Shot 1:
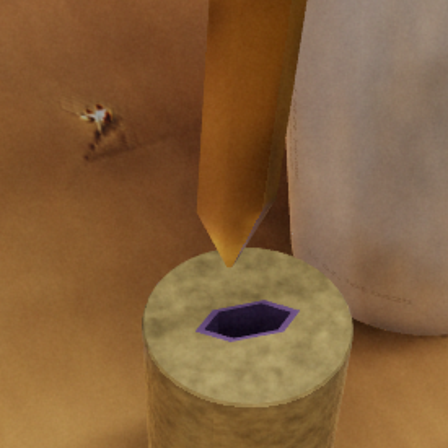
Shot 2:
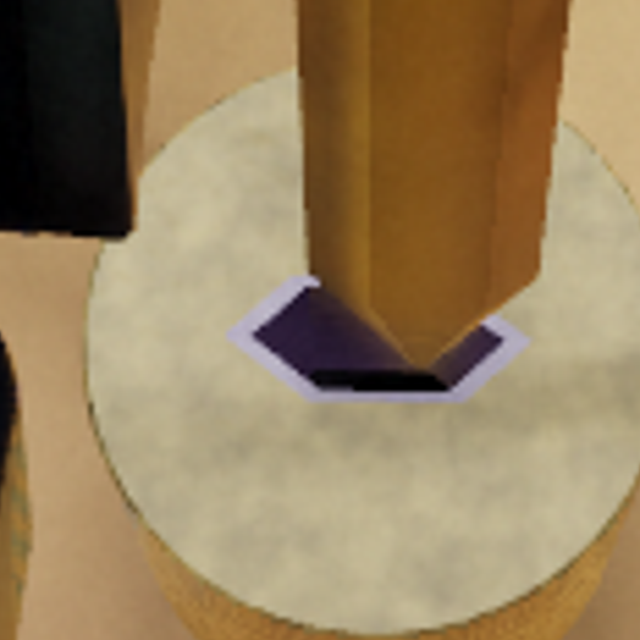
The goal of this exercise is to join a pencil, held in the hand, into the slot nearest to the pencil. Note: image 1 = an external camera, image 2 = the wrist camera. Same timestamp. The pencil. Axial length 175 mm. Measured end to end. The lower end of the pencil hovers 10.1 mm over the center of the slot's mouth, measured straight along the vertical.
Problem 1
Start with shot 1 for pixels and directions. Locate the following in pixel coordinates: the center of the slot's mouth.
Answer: x=247, y=320
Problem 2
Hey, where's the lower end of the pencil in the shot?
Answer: x=229, y=266
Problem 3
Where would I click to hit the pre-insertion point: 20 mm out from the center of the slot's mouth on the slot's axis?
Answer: x=253, y=233
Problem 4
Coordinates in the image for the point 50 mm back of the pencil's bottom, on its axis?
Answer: x=256, y=18
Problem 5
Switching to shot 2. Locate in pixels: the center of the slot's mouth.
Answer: x=377, y=339
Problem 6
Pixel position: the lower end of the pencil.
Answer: x=419, y=364
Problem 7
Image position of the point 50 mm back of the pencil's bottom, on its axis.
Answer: x=432, y=19
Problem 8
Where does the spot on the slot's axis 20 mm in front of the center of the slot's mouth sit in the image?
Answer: x=377, y=272
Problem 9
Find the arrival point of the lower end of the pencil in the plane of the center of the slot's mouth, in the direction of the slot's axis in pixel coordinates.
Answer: x=418, y=394
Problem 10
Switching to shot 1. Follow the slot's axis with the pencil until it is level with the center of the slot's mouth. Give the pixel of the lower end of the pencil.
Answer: x=228, y=309
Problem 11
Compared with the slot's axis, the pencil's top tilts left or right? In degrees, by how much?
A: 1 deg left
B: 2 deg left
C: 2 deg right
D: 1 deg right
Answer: C
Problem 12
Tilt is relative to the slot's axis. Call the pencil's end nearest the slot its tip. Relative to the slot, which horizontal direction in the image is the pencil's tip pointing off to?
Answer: Left
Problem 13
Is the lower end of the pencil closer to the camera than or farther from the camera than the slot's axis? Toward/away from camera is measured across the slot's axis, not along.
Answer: Farther
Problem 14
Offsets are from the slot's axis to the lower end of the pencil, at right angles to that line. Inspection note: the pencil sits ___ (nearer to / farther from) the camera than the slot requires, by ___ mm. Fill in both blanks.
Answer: Farther from, 2.3 mm
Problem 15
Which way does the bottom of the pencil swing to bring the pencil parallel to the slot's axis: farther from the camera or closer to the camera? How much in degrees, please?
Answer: Closer, 8 deg
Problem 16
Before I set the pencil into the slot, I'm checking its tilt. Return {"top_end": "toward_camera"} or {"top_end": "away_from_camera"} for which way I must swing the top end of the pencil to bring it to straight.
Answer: {"top_end": "away_from_camera"}
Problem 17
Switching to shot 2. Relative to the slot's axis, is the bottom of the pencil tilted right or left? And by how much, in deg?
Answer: 0 deg
